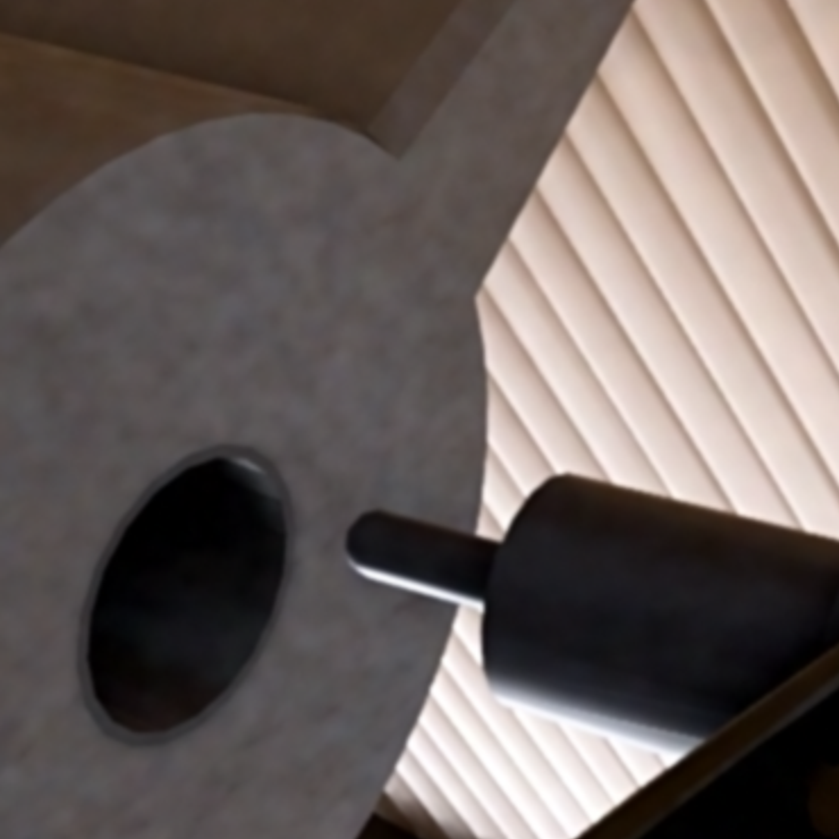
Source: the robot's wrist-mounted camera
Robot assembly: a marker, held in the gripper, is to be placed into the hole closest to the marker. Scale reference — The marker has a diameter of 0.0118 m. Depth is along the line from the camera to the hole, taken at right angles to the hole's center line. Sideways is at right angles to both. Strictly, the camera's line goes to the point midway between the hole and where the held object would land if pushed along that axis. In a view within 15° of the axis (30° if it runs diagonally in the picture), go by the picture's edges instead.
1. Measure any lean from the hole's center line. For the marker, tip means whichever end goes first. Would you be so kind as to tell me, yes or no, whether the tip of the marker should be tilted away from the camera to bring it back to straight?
Yes
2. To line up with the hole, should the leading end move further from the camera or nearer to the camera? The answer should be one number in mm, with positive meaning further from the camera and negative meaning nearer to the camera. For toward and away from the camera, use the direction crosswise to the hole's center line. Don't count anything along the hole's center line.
4.4
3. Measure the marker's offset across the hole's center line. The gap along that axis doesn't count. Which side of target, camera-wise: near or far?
Near.
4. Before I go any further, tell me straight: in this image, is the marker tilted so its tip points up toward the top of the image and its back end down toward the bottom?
No
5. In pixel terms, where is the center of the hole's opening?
(192, 593)
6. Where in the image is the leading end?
(350, 535)
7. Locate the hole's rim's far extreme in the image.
(269, 621)
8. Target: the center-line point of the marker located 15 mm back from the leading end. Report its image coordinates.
(665, 622)
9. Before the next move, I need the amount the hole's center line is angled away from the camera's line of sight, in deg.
52
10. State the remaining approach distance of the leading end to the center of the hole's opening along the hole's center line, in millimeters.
10.1 mm
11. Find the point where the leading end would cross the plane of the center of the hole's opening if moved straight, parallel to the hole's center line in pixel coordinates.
(177, 470)
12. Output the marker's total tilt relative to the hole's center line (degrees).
5
